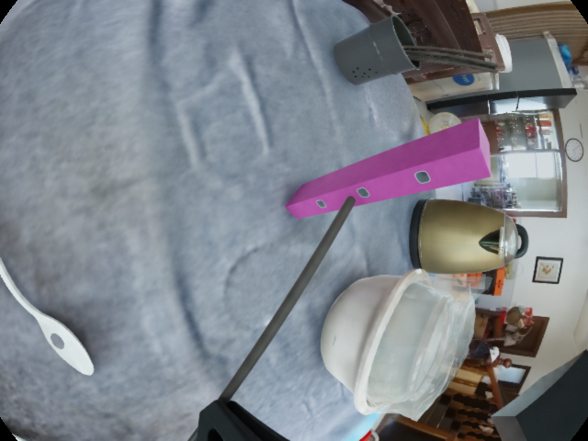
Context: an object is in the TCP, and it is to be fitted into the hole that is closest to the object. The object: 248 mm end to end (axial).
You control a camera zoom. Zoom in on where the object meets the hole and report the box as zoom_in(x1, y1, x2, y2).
zoom_in(310, 140, 410, 240)
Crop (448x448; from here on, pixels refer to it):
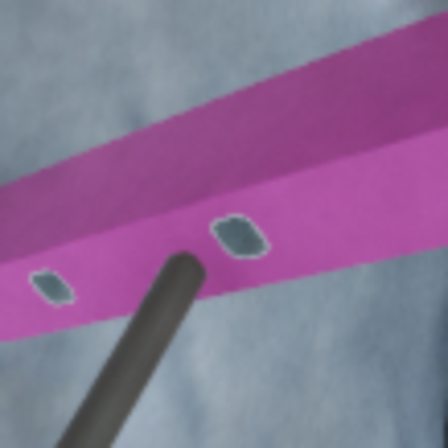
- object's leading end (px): (189, 263)
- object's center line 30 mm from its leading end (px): (95, 425)
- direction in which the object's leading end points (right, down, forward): [0.52, -0.74, 0.43]
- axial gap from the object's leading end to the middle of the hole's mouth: 11 mm
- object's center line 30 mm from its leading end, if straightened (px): (94, 424)
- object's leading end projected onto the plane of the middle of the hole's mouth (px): (217, 213)
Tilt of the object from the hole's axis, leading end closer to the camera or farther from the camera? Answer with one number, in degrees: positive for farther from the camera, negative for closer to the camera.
0
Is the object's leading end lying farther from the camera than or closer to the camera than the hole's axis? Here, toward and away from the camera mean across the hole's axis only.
closer
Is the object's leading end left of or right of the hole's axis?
left
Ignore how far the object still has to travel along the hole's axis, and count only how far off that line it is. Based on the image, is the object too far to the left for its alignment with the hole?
Yes
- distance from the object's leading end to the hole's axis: 5 mm
